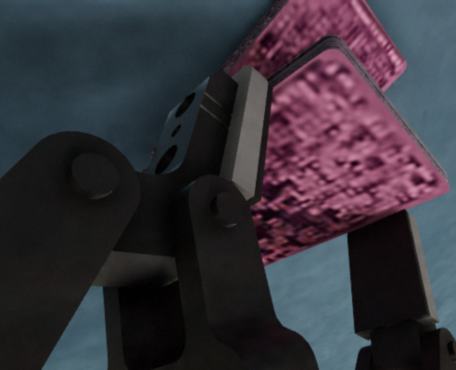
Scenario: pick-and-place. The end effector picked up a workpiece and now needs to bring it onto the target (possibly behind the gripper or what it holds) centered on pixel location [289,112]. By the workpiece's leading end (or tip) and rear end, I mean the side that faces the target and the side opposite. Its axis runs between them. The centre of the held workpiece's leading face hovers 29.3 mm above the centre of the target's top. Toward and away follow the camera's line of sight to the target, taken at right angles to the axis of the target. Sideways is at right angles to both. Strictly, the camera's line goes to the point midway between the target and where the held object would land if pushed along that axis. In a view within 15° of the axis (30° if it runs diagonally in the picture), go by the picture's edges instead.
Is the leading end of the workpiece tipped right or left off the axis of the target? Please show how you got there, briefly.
Leading end at (272, 184)
10 mm back along its center line: (269, 209)
If it were straight, that would be at (285, 204)
The difference has a component of 14.9 px left
At about 3.31 px/mm, that's 14.9 / 3.31 = 4.5 mm
Its rear end leans asin(4.5 / 10) = 27° that way, so its leading end points right
Final answer: right
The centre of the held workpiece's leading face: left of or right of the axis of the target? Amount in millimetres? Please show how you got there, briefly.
Leading end at (272, 184), target at (289, 112)
Gap along the axis ≈ 29.3 mm
Pushed straight on, it lands at (241, 135)
Its miss has a component of 52.0 px left
Scale that way ≈ 2.69 px/mm
Offset = 52.0 / 2.69 = 19.3 mm
Final answer: left, 19.3 mm
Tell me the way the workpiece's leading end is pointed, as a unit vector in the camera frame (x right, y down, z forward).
[0.04, -0.75, 0.65]
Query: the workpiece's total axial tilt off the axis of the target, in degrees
28 degrees
